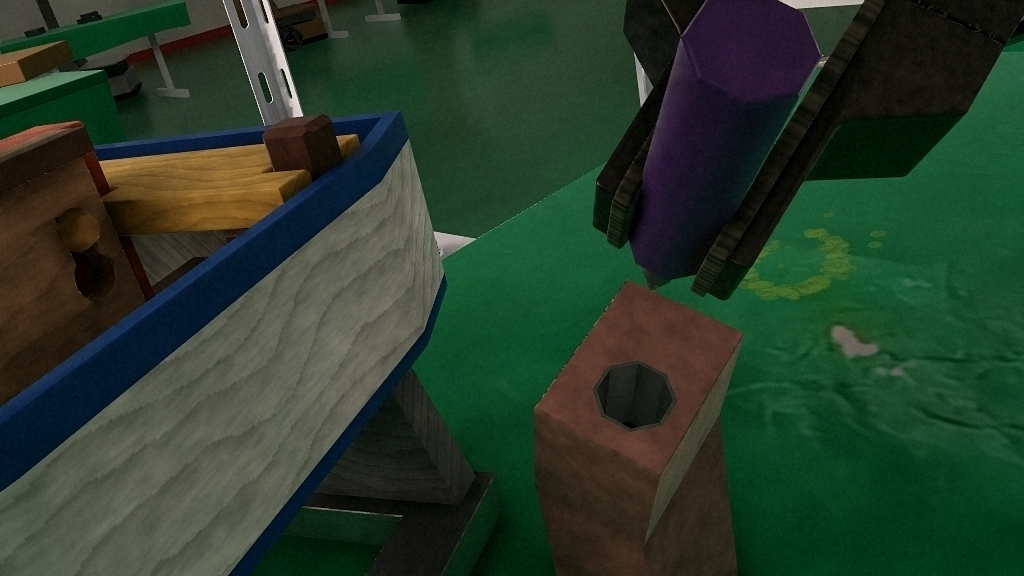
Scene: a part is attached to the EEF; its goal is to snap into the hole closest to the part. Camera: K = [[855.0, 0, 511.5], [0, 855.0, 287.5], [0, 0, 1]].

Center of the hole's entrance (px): x=634, y=395
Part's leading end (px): x=652, y=285
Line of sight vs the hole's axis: 32 degrees
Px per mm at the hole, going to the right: 5.7
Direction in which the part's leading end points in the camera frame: [0.01, 0.34, 0.94]
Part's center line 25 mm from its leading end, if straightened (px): x=672, y=160
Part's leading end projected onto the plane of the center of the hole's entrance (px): x=634, y=397

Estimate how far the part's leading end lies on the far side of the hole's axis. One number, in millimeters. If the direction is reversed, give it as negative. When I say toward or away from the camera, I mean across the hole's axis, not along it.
-0.4

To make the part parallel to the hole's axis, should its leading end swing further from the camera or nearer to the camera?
Nearer

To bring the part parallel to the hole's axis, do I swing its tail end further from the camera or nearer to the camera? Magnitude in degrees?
18 degrees further

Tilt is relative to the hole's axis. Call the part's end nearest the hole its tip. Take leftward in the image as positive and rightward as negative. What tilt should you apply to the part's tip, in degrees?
-5°
